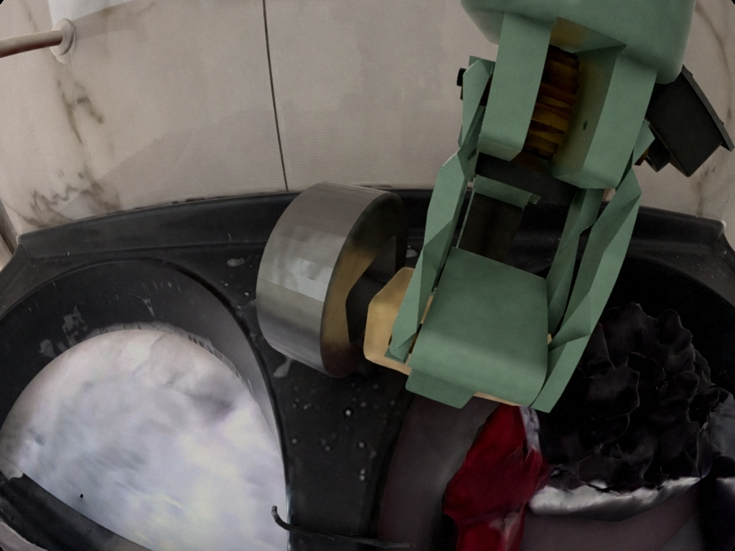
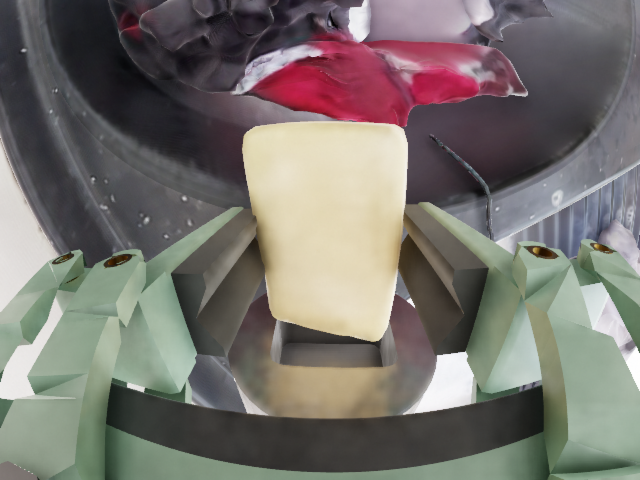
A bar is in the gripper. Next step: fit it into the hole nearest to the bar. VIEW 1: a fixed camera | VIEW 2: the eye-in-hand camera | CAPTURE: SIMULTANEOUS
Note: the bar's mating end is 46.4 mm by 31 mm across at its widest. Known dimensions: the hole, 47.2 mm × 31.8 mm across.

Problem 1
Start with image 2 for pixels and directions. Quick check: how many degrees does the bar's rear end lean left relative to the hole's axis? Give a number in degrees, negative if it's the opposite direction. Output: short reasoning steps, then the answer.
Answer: Leading end at (334, 311)
50 mm back along its center line: (332, 191)
If it were straight, that would be at (340, 192)
The difference has a component of 8.2 px left
At about 3.11 px/mm, that's 8.2 / 3.11 = 2.6 mm
Its rear end leans asin(2.6 / 50) = 3° that way, so its leading end points right
Answer: 3

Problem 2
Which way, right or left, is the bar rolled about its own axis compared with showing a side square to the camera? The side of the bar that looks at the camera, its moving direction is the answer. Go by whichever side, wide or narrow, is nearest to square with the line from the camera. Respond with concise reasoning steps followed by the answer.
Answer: Across its leading end, its midline runs from (287, 301) to (385, 320)
Square to the camera, that would run from (282, 311) to (385, 309)
So it's rolled about 18° left
Answer: left

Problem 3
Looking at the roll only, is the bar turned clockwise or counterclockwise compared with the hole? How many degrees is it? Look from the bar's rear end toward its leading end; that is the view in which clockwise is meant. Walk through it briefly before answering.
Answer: Across its leading end, its midline runs from (287, 301) to (385, 320)
Matched to the hole, that would run from (282, 311) to (385, 309)
So it's rolled about 19° clockwise
Answer: clockwise, 19°

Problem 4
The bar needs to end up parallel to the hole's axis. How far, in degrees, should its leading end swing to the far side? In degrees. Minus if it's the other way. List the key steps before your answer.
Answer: Leading end at (334, 311)
50 mm back along its center line: (332, 191)
If it were straight, that would be at (340, 192)
The difference has a component of 0.1 px to the far side
At about 0.89 px/mm, that's 0.1 / 0.89 = 0.1 mm
Its rear end leans asin(0.1 / 50) = 0° that way
Answer: 0

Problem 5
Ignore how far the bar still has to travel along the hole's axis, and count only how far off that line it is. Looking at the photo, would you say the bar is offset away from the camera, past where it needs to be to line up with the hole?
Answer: Yes
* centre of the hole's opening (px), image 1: (374, 288)
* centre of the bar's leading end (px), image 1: (382, 307)
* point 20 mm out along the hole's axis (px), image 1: (418, 302)
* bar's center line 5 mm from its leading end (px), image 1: (392, 310)
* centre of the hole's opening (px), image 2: (333, 335)
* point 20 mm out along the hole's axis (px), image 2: (336, 295)
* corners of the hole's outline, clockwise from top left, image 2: (279, 307), (386, 309), (400, 366), (267, 364)
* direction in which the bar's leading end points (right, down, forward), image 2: [0.04, 0.89, 0.45]
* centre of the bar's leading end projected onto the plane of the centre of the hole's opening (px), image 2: (333, 318)
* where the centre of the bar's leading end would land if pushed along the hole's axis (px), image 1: (374, 304)

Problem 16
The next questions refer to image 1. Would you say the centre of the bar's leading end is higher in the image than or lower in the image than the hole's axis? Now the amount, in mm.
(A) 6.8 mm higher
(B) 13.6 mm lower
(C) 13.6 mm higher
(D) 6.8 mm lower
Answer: D

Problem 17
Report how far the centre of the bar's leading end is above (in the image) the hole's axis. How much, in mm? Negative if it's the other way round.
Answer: -6.8
